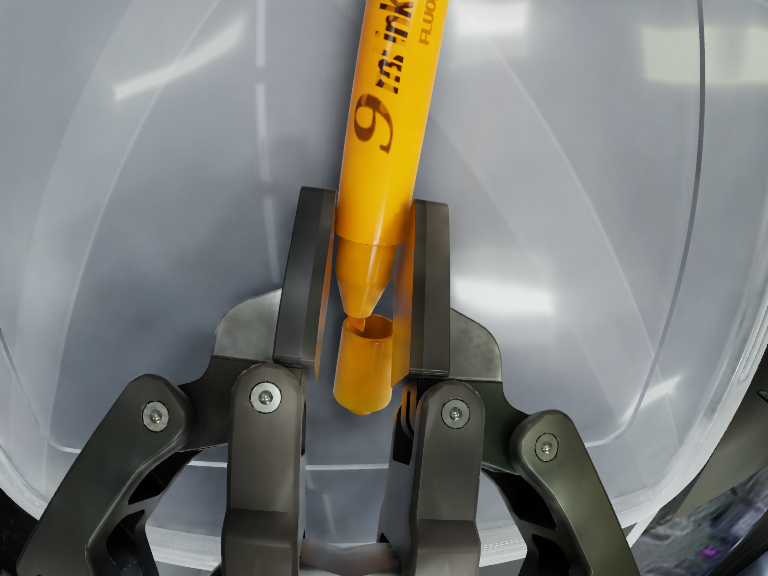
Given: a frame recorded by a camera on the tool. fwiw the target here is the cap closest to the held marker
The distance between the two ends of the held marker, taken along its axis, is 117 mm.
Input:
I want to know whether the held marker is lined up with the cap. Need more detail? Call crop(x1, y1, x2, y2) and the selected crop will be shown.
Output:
crop(240, 180, 460, 400)
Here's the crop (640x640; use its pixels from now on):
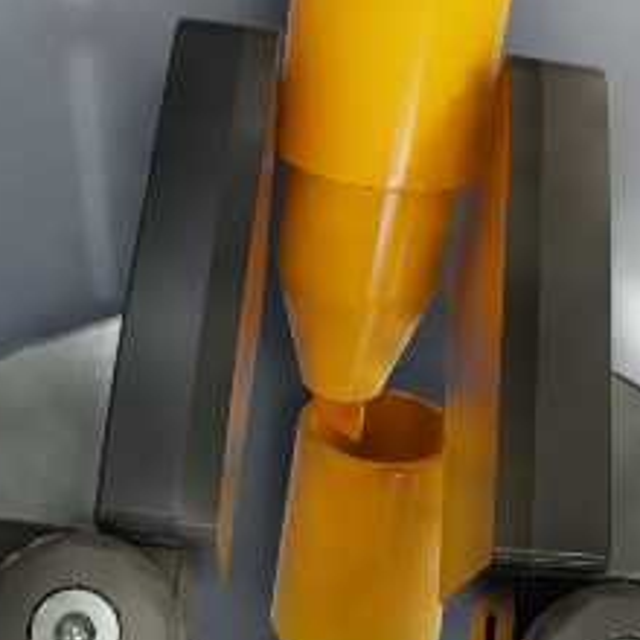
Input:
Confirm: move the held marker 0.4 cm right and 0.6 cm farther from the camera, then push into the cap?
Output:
Yes. It's already straight, so go ahead.
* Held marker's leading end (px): [340, 433]
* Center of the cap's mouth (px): [381, 425]
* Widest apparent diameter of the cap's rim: 141 px
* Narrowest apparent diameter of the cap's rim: 69 px
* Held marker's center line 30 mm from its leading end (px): [389, 113]
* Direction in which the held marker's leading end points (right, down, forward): [-0.16, 0.90, 0.40]
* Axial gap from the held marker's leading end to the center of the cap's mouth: 0.2 cm
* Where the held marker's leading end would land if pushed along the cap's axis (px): [338, 454]
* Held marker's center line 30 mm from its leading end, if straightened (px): [378, 111]
